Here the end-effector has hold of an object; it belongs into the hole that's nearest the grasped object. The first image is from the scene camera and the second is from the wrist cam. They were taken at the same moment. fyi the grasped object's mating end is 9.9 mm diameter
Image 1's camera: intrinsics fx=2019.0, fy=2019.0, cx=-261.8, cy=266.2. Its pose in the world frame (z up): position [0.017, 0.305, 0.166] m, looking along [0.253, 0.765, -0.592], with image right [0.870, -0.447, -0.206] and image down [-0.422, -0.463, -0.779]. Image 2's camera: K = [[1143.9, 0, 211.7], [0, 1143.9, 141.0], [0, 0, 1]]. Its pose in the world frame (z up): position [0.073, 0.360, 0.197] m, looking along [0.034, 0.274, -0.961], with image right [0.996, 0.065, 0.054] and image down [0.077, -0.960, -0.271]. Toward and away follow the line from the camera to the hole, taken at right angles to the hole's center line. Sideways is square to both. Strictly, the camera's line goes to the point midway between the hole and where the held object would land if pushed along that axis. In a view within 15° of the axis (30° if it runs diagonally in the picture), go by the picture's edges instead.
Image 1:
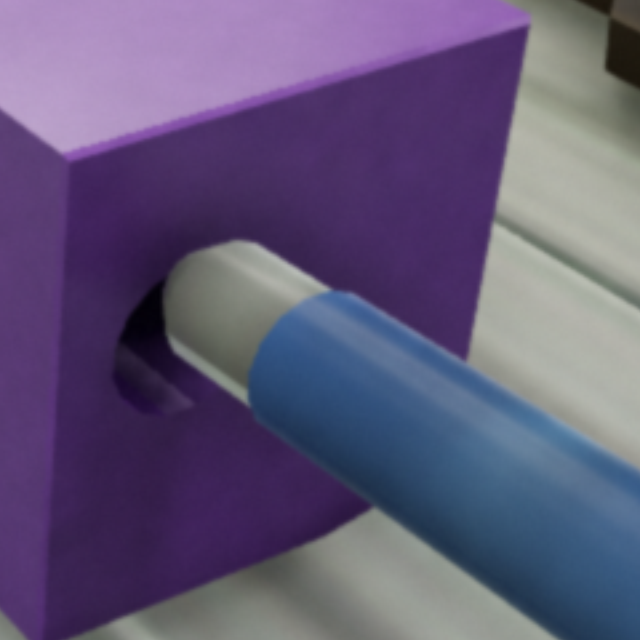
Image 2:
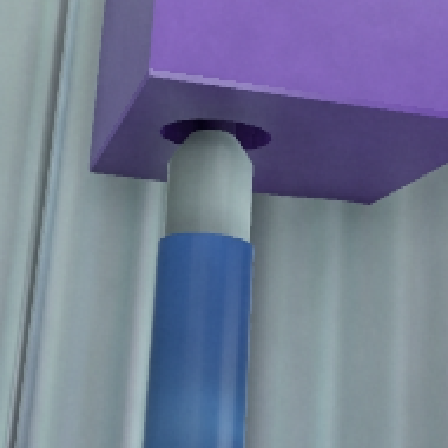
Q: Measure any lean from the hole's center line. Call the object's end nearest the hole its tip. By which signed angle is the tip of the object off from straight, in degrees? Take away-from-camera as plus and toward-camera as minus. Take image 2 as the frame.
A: +4°

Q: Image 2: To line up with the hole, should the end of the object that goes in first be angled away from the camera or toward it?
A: toward

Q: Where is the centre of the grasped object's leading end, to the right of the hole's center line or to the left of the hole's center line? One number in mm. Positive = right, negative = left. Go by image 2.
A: -0.4

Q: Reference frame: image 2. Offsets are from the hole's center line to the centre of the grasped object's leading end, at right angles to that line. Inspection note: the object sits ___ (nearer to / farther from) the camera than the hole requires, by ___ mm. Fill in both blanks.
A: Nearer to, 6.4 mm

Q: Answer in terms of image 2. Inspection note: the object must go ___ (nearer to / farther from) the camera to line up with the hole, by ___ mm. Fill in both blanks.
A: Farther from, 6.4 mm

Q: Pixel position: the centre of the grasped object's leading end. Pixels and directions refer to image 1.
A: (193, 284)

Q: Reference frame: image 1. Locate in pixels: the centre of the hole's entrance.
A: (188, 337)

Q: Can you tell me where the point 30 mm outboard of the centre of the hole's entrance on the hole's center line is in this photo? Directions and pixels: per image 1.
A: (504, 587)

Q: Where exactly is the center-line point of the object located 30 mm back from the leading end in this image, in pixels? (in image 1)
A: (528, 507)

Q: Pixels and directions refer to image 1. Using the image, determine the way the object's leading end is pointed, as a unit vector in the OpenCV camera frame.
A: [-0.44, -0.40, 0.81]

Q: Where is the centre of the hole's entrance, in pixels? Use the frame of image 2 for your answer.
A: (215, 135)

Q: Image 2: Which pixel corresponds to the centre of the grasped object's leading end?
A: (212, 137)

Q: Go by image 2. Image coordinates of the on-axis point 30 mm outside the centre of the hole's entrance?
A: (197, 405)

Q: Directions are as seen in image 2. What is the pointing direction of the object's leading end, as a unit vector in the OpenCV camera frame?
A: [0.06, -0.94, 0.34]

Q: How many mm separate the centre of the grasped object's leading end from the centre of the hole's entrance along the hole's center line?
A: 2.1 mm

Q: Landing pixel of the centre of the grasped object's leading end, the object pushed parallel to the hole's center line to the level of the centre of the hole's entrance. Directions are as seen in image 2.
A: (213, 119)

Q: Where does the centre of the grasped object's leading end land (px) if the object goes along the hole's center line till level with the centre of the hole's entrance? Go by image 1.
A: (174, 269)

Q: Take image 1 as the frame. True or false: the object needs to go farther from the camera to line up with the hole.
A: True
